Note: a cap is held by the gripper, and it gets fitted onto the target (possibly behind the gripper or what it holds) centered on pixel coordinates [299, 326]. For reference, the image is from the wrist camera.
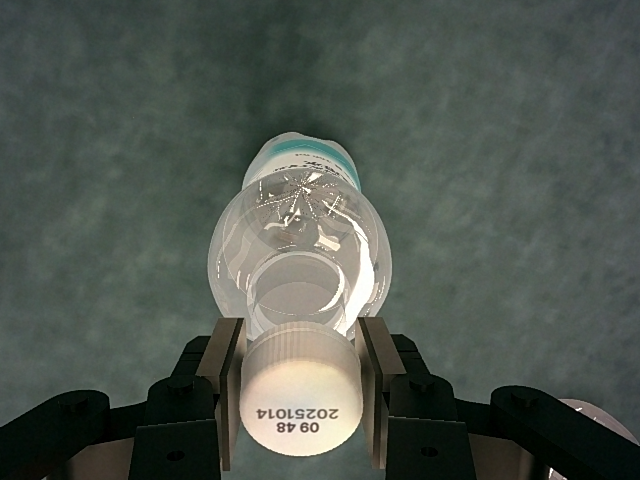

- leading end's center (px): (301, 371)
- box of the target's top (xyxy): [250, 281, 346, 368]
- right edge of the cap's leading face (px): (361, 371)
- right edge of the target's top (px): (347, 326)
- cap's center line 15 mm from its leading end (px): (301, 411)
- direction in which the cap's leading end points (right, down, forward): [-0.03, -0.42, 0.91]
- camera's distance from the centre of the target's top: 15.4 cm
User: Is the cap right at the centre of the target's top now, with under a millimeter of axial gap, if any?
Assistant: no
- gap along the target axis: 5.8 mm
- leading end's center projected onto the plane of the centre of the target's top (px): (301, 360)
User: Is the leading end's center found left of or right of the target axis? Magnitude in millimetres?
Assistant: right, 0.8 mm
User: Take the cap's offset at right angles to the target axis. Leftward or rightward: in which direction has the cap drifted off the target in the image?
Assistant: Rightward
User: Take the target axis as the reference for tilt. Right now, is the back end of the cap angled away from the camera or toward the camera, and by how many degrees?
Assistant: Away from the camera, 6 degrees
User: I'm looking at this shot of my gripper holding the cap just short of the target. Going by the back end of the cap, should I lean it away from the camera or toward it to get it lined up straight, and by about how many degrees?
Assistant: Toward the camera, 6°
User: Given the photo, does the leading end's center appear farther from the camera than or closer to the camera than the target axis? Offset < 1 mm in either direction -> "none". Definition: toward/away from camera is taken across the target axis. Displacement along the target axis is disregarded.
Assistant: farther
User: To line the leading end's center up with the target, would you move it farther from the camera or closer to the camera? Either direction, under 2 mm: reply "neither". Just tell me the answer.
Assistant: closer
